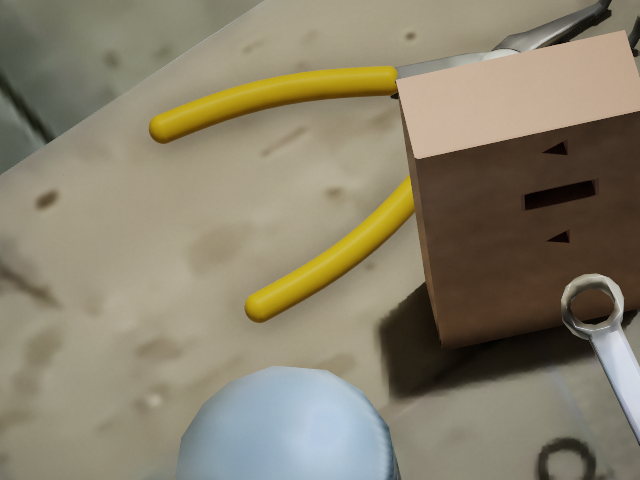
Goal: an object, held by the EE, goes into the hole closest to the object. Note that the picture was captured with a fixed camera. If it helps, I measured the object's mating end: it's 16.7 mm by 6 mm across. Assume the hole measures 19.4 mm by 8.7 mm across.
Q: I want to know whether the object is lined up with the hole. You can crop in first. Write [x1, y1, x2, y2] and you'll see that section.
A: [330, 110, 640, 420]
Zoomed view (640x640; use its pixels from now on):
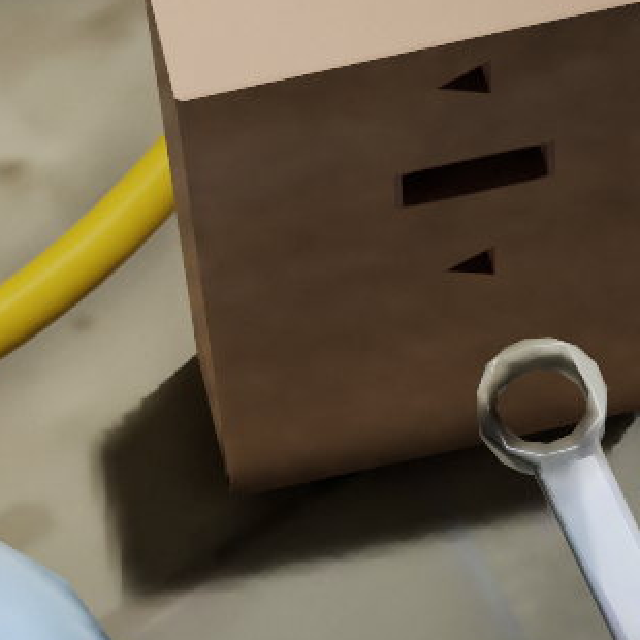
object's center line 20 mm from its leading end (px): (581, 487)

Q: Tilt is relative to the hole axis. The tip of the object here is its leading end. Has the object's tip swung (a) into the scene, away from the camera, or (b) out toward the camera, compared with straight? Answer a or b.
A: b

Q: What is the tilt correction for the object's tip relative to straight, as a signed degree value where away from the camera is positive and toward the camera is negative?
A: +9°
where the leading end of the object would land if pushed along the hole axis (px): (467, 177)
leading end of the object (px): (515, 350)
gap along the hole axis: 26.1 mm

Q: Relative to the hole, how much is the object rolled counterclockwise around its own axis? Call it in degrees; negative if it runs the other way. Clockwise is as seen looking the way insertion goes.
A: +3

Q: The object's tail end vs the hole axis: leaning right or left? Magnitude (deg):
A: 9° right

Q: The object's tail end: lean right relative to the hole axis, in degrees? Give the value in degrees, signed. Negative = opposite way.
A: +9
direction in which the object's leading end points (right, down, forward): [-0.37, -0.85, 0.37]
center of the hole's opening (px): (475, 175)
